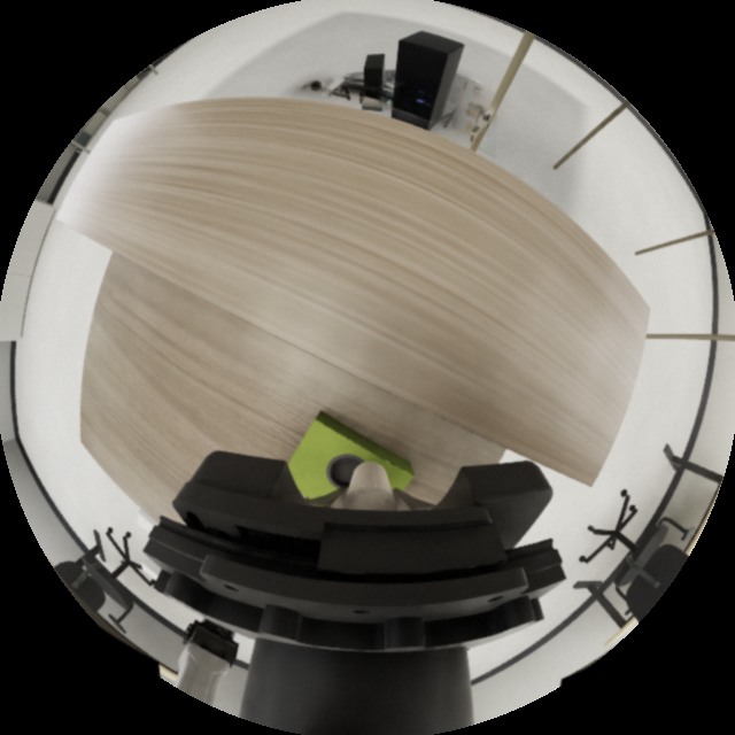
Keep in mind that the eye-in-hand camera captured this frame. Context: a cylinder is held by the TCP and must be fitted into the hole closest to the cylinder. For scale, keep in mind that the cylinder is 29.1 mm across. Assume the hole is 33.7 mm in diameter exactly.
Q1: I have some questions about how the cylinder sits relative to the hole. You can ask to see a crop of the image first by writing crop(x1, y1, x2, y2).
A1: crop(310, 410, 510, 610)
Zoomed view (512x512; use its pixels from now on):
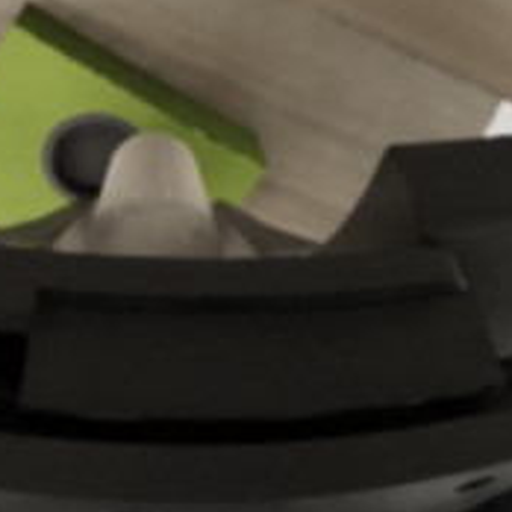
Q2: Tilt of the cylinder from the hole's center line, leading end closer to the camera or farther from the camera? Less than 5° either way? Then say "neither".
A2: farther
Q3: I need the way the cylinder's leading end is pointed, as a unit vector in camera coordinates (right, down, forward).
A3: [0.01, 0.21, 0.98]
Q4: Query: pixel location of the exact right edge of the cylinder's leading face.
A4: (196, 175)
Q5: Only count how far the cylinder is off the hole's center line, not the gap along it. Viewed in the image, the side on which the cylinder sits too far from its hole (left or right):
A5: Right
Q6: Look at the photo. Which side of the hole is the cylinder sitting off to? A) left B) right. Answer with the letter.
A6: B
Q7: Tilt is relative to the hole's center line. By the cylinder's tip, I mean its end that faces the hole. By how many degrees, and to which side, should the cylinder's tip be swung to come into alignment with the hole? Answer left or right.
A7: 2 degrees, left
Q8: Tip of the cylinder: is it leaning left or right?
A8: Right.
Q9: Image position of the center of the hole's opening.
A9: (97, 162)
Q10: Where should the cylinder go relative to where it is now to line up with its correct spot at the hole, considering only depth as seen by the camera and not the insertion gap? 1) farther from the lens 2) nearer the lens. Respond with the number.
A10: 1
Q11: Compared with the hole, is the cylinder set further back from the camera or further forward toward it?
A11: Further forward
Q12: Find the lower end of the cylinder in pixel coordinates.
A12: (153, 172)
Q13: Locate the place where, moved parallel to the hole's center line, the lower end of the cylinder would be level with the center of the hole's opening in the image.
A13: (153, 151)
